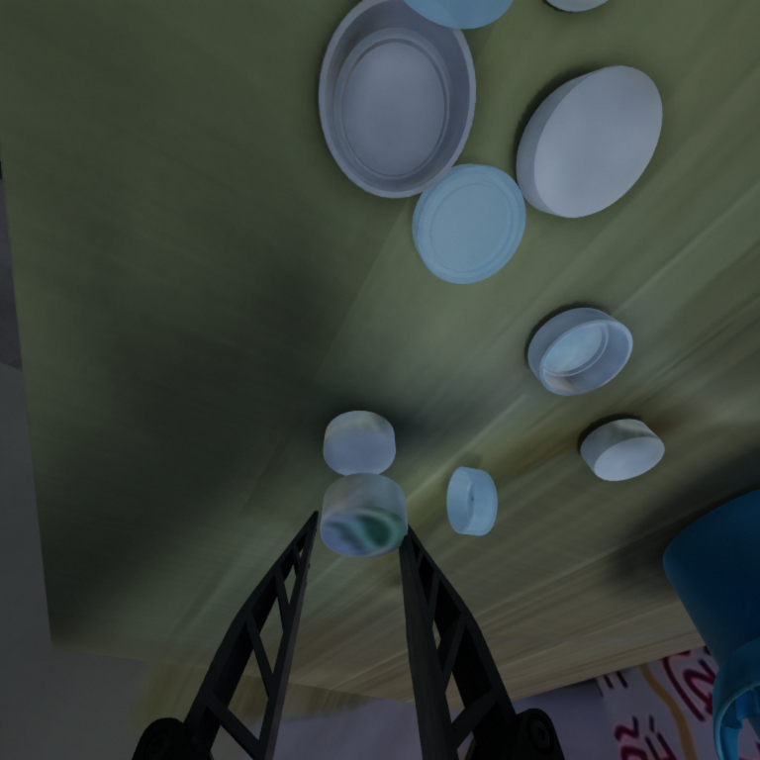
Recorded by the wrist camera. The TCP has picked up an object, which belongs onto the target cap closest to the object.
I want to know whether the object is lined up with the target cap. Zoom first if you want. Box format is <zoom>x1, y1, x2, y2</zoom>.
<zoom>300, 390, 480, 570</zoom>
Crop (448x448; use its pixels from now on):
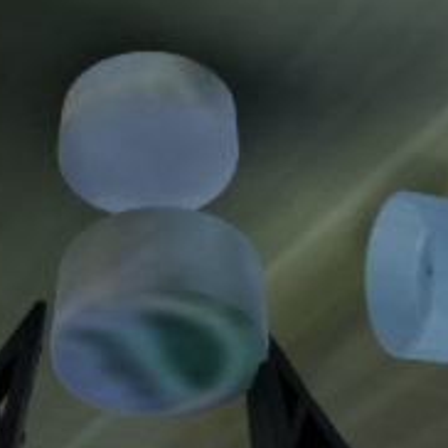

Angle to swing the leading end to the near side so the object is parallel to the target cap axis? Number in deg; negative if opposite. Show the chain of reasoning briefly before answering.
If it were straight, the object would be seen about 56° from end-on
It's seen about 52° from end-on
Its back end leans 56 - 52 = 4° to the near side, so its leading end points to the far side
=> 4

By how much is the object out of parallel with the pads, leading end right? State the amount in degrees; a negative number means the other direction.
1

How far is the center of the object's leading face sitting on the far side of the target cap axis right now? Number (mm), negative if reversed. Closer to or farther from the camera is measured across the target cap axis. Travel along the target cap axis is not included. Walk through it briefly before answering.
Leading end at (161,275), target cap at (147,163)
Gap along the axis ≈ 23.4 mm
Pushed straight on, it lands at (163,164)
Its miss has a component of 0.6 px to the far side
Scale that way ≈ 3.64 px/mm
Offset = 0.6 / 3.64 = 0.2 mm
=> 0.2

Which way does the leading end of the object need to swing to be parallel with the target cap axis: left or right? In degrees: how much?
0°

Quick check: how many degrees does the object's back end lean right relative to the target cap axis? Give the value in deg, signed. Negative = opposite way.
0

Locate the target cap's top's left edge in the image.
(56,162)

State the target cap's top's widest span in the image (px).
180 px

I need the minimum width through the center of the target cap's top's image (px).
123 px

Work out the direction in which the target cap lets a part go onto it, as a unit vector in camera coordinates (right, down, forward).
[-0.02, -0.57, 0.82]

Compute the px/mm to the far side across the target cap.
3.6

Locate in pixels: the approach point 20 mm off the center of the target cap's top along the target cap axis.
(144,256)

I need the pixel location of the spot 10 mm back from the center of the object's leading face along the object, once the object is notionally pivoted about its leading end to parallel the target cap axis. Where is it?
(160,333)
